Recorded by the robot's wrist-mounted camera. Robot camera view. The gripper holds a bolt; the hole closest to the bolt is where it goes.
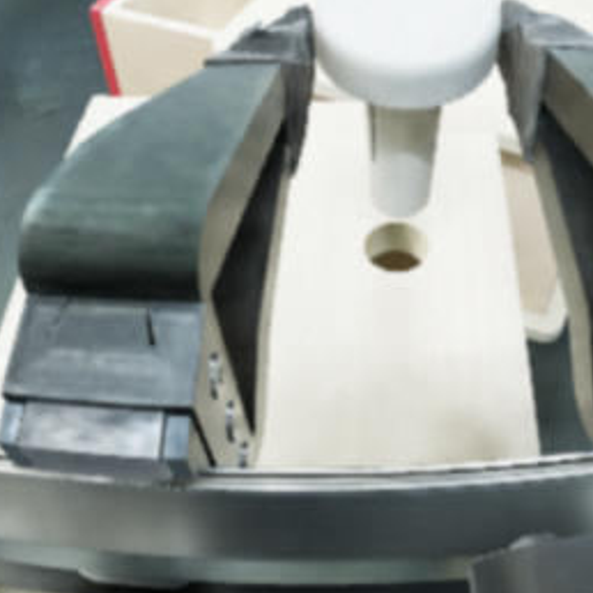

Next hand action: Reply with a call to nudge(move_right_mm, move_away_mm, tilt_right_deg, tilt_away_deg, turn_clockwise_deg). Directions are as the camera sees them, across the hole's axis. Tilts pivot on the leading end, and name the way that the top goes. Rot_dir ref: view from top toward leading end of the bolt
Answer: nudge(-0.2, 4.0, 0, 6, 0)
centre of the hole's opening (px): [396, 246]
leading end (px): [399, 194]
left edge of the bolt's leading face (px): [369, 193]
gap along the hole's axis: 23 mm
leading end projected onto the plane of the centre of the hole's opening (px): [396, 258]
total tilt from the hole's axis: 6.0 deg
